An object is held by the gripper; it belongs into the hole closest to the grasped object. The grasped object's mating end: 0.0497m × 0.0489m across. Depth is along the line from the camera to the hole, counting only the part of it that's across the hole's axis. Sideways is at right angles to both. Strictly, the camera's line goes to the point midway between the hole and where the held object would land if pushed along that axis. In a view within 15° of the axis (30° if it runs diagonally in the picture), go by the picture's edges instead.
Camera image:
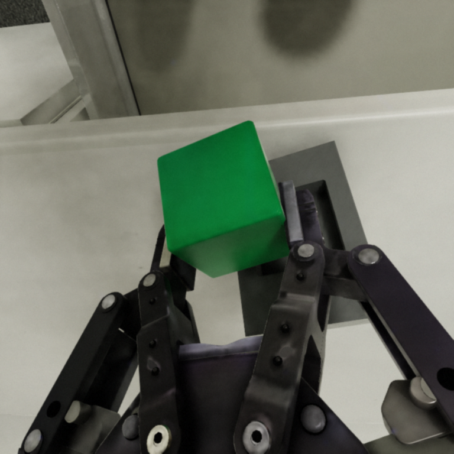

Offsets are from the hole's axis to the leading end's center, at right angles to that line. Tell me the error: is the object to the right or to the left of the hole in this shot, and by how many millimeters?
To the left, 23 millimeters
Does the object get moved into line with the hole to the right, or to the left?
right
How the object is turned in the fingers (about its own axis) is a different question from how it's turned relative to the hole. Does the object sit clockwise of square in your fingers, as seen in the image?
No
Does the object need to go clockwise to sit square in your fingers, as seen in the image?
Yes
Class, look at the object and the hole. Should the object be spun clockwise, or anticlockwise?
clockwise
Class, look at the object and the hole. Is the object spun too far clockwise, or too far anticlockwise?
anticlockwise
